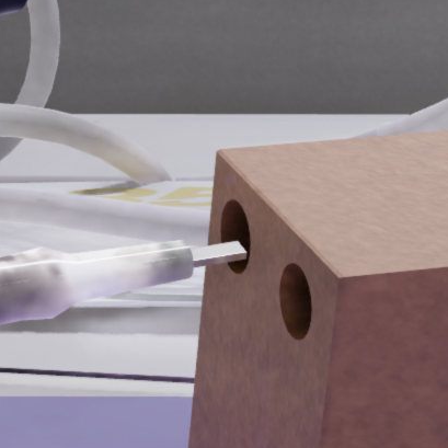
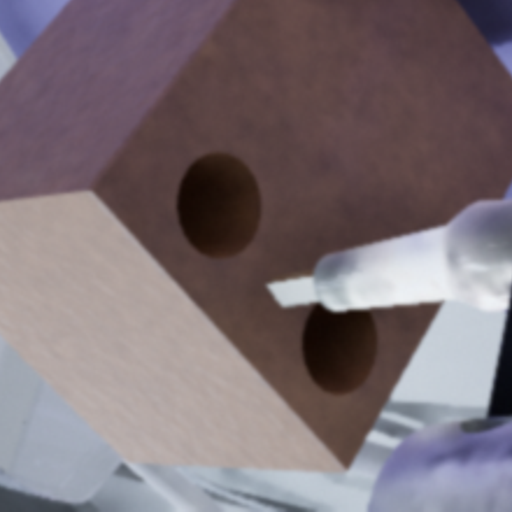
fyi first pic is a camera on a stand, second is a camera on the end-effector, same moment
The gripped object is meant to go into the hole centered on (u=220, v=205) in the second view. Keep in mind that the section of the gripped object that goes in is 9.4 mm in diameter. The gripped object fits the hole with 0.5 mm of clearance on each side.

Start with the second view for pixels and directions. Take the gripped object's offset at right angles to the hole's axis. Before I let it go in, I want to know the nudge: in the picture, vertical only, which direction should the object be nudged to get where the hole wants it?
Up
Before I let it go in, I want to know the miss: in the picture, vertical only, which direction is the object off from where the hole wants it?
Down
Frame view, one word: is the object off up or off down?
down
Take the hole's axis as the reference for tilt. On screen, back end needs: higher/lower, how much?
Lower, 4°
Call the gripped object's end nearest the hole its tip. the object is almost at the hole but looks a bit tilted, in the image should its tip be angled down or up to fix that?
its tip should be angled up.
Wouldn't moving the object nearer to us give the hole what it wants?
Yes
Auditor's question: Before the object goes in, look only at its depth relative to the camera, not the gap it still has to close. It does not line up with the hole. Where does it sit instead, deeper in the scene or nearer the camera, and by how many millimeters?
Deeper in the scene, 2 mm
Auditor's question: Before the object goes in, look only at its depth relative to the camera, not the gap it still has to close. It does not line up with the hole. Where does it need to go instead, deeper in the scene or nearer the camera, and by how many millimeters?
Nearer the camera, 2 mm
